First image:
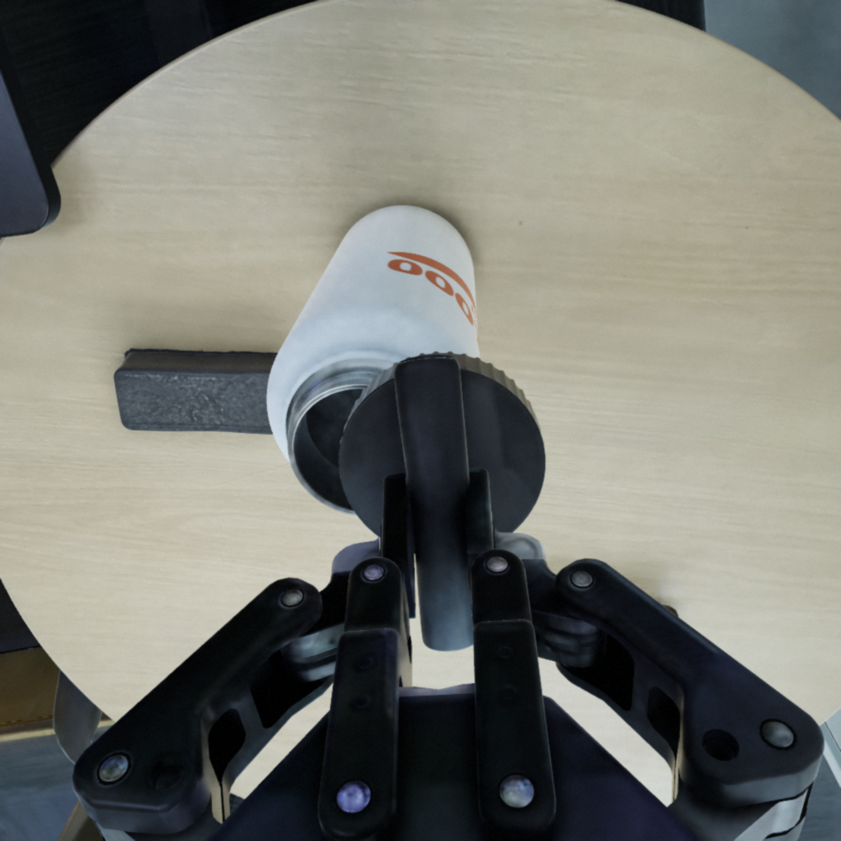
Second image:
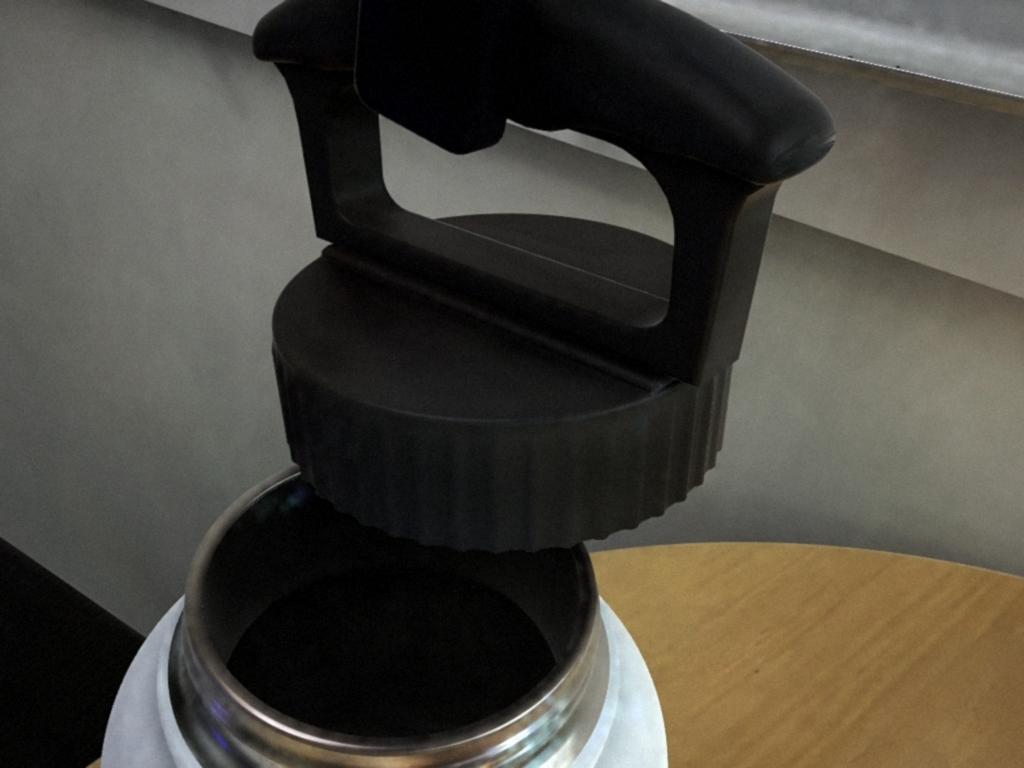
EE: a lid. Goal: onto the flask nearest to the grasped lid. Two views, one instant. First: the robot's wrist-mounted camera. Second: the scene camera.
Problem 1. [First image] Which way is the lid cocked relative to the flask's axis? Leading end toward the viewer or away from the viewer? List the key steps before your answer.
Leading end at [442, 444]
50 mm back along its center line: [440, 509]
If it were straight, that would be at [439, 529]
The difference has a component of 19.0 px toward the viewer
At about 2.83 px/mm, that's 19.0 / 2.83 = 6.7 mm
Its tail end leans asin(6.7 / 50) = 8° that way, so its leading end points away from the viewer
Answer: away
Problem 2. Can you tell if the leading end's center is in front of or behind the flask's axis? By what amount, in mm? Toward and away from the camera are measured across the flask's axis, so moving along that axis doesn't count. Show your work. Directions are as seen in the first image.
The first image: leading end at [442, 444], flask at [364, 453]
The second image: leading end at [505, 413], flask at [394, 573]
Let g be the gap along the axis, d the offset away from the first image's camera, and s the offset to the right in the first image
s ≈ 27.7 mm
In the first image it looks -8.9 mm out along the axis: 0.52 g + 0.85 d - 0.08 s = -8.9
In the second image it looks 24.9 mm out along the axis: 0.68 g - 0.63 d + 0.38 s = 24.9
Solving: g = 8.8 mm, d = -13.3 mm
Answer: in front, 13.3 mm
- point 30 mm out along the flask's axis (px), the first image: [354, 498]
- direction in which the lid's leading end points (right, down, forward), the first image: [0.04, -0.34, 0.94]
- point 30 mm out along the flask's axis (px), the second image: [398, 408]
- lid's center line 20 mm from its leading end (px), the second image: [504, 300]
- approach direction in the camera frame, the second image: [-0.08, 0.80, 0.60]
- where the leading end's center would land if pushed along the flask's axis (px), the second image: [501, 456]
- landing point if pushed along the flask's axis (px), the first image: [442, 432]
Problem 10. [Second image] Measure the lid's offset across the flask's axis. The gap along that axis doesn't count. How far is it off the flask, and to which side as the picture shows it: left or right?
15.1 mm to the right
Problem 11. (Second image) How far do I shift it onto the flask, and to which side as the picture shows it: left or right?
15.1 mm to the left
